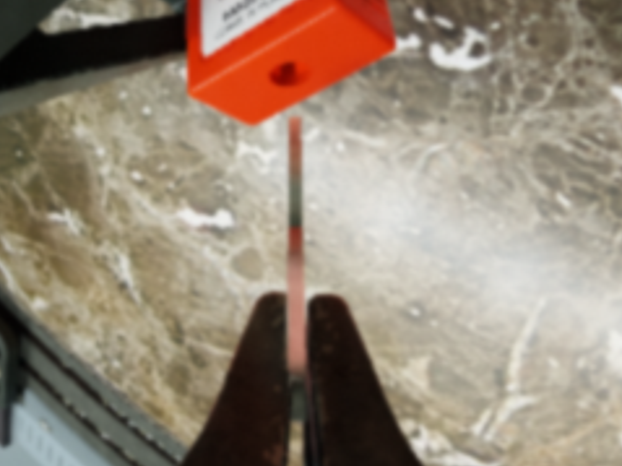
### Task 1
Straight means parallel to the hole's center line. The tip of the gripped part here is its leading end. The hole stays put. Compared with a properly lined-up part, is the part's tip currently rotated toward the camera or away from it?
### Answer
The tip is rotated 18° away from the camera.
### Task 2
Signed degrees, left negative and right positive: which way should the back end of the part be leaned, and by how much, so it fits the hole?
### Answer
+4°
